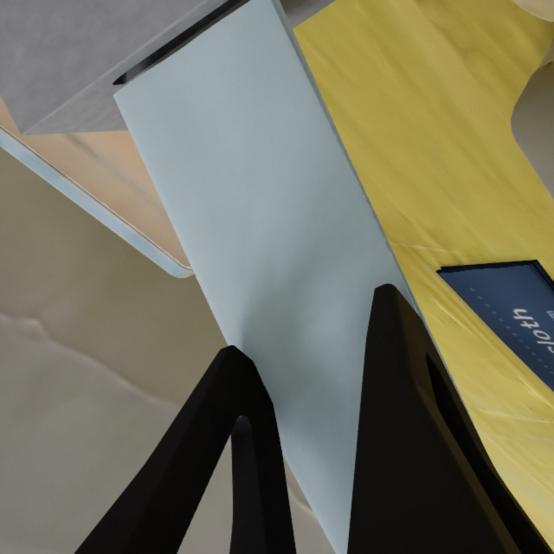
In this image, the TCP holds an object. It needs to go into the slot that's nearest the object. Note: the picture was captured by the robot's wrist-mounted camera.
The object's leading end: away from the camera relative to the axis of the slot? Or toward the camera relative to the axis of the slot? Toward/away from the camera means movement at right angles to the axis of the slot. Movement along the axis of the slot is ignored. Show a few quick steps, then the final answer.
Leading end at (187, 44), slot at (189, 31)
Gap along the axis ≈ 3.2 mm
Pushed straight in, it lands at (180, 30)
Its miss has a component of 5.7 px toward the camera
Scale that way ≈ 1.64 px/mm
Offset = 5.7 / 1.64 = 3.5 mm
Answer: Toward

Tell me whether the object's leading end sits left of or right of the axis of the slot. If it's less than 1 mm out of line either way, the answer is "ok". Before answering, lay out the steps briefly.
Leading end at (187, 44), slot at (189, 31)
Gap along the axis ≈ 3.2 mm
Pushed straight in, it lands at (180, 30)
Its miss has a component of 7.6 px left
Scale that way ≈ 4.74 px/mm
Offset = 7.6 / 4.74 = 1.6 mm
Answer: Left

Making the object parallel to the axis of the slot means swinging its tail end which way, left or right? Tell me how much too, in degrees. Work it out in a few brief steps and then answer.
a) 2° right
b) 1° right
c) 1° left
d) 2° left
Leading end at (187, 44)
50 mm back along its center line: (289, 260)
If it were straight, that would be at (295, 257)
The difference has a component of 6.3 px left
At about 4.71 px/mm, that's 6.3 / 4.71 = 1.3 mm
Its tail end leans asin(1.3 / 50) = 1° that way, so its leading end points right
Answer: b
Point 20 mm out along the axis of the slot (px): (232, 116)
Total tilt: 2°
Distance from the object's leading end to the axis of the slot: 3.8 mm
